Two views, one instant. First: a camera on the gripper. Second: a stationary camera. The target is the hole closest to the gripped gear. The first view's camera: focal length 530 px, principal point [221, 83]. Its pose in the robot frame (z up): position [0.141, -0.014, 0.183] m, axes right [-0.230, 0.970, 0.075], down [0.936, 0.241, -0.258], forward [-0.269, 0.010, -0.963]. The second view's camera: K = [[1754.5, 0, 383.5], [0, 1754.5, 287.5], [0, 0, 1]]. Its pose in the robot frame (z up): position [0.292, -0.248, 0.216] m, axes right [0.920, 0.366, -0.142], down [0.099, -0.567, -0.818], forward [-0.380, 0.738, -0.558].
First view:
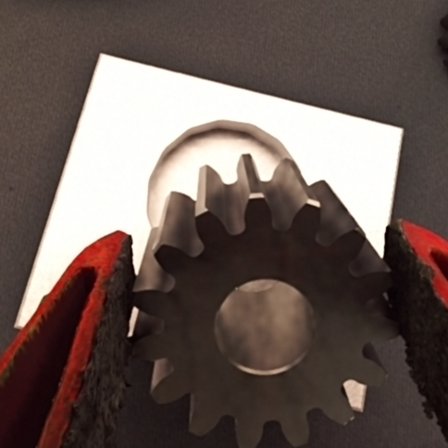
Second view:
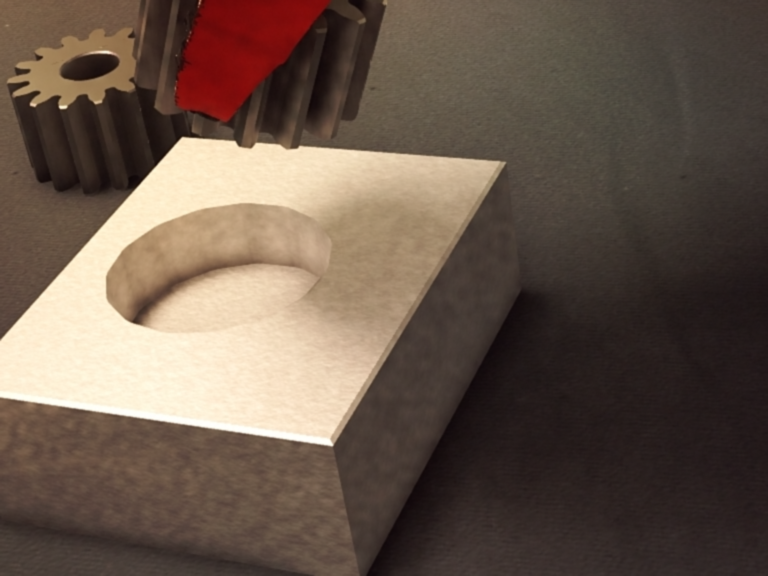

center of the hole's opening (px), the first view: [227, 198]
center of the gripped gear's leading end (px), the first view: [252, 255]
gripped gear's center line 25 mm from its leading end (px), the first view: [265, 326]
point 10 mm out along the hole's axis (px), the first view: [230, 196]
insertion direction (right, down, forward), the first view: [-0.07, 0.26, 0.96]
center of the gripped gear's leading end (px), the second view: [246, 80]
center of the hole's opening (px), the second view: [218, 264]
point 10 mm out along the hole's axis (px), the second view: [208, 222]
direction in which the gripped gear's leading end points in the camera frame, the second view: [-0.22, 0.74, 0.63]
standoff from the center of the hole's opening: 39 mm
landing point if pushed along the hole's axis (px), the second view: [284, 257]
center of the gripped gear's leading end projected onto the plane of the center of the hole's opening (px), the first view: [233, 247]
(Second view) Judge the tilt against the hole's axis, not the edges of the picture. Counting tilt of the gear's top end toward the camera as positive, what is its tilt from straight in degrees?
10°
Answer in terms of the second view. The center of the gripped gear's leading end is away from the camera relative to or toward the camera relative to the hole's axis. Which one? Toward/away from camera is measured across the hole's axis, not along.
toward
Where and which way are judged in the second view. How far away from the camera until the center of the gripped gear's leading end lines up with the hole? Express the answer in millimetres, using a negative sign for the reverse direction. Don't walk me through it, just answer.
3
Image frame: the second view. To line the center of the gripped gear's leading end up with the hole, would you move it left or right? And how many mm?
left, 13 mm
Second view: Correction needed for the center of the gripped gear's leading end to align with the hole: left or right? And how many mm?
left, 13 mm
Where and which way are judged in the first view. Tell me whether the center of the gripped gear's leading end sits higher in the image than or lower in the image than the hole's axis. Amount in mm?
lower, 13 mm
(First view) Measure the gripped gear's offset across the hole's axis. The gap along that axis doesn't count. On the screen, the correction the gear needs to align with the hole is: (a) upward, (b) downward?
(a) upward
